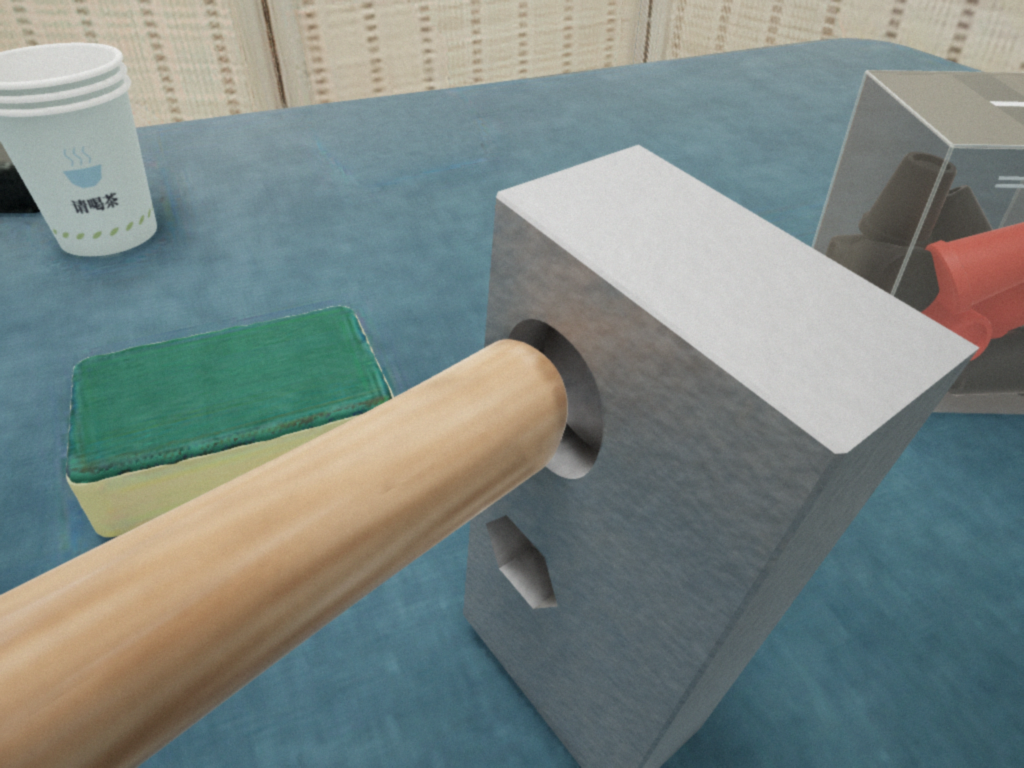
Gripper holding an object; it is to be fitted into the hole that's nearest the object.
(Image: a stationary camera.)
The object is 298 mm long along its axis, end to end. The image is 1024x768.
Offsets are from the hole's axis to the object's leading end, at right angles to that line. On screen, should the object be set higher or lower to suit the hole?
lower
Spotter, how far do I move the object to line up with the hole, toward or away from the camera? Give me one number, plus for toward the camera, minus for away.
+2 mm
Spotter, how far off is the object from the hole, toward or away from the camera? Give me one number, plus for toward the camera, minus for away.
-2 mm
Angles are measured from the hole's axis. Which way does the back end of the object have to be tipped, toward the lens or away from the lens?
Away from the lens
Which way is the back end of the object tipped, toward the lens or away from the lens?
Toward the lens
